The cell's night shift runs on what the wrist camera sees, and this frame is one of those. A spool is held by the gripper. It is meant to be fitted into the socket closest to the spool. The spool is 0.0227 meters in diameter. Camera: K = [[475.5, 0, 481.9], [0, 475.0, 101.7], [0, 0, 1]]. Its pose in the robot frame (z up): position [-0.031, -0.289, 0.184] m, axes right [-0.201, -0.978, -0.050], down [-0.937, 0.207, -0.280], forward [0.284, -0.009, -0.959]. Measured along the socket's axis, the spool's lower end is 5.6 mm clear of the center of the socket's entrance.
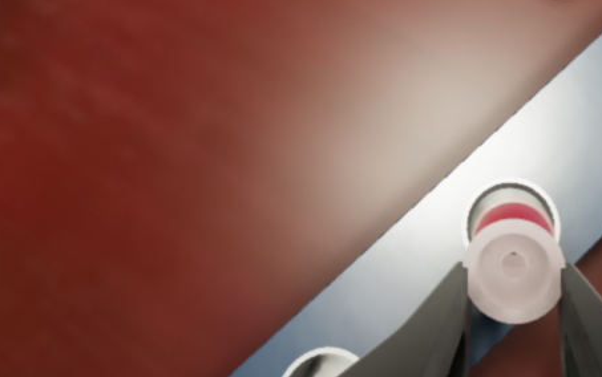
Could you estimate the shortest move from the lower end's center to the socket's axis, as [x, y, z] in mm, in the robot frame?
[3.1, 0.1, 0.0]
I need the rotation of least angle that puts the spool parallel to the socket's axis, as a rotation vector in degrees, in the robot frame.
[4, 15, 0]
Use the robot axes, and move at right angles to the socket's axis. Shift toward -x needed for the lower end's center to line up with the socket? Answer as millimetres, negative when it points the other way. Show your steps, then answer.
Move to the right ≈ -0.7 mm, along [-0.20, -0.98, 0.00]
Move toward the bottom of the picture ≈ -3.0 mm, along [-0.98, 0.20, 0.00]
x: -0.7 × -0.2 + -3.0 × -0.98 = 3.1 mm
Final answer: -3.1
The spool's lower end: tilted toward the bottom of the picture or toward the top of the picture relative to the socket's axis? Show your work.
Lower end at (513, 237)
20 mm back along its center line: (513, 260)
If it were straight, that would be at (514, 236)
The difference has a component of 24.1 px toward the bottom of the picture
At about 4.47 px/mm, that's 24.1 / 4.47 = 5.4 mm
Its top leans asin(5.4 / 20) = 16° that way, so its lower end points toward the top of the picture
Final answer: Up
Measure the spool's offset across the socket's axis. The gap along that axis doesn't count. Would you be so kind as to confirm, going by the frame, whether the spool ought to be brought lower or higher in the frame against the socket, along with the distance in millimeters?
Higher, 3.0 mm
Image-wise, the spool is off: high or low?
Low
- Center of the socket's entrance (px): (510, 226)
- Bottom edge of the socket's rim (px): (511, 273)
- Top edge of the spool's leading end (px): (512, 195)
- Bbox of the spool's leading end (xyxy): [472, 196, 555, 278]
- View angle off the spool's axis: 15°
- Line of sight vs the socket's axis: 2°
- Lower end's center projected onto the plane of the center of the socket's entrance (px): (513, 237)
